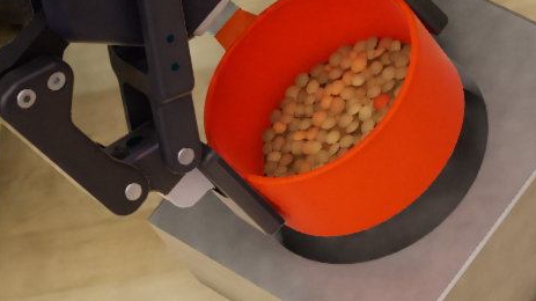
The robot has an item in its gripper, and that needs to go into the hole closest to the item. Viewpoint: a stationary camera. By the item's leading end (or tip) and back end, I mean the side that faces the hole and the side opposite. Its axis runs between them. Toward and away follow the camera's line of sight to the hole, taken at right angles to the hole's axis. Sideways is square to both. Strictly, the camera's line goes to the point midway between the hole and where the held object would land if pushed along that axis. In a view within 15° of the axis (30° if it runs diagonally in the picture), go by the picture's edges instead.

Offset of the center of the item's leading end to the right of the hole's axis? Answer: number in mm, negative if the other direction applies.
1.1
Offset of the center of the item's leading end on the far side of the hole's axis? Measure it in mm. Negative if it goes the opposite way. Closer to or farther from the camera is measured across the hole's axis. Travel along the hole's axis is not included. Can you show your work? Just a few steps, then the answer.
Leading end at (361, 136), hole at (368, 152)
Gap along the axis ≈ 6.2 mm
Pushed straight in, it lands at (368, 147)
Its miss has a component of 4.0 px further from the camera
Scale that way ≈ 2.5 px/mm
Offset = 4.0 / 2.5 = 1.6 mm
So: 1.6
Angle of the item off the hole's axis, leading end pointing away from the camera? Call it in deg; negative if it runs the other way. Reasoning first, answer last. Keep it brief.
Leading end at (361, 136)
30 mm back along its center line: (313, 83)
If it were straight, that would be at (322, 84)
The difference has a component of 6.9 px further from the camera
At about 2.51 px/mm, that's 6.9 / 2.51 = 2.7 mm
Its back end leans asin(2.7 / 30) = 5° that way, so its leading end points nearer to the camera
So: -5
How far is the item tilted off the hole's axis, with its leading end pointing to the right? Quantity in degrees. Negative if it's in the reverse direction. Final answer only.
4
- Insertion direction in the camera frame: [0.42, 0.55, 0.72]
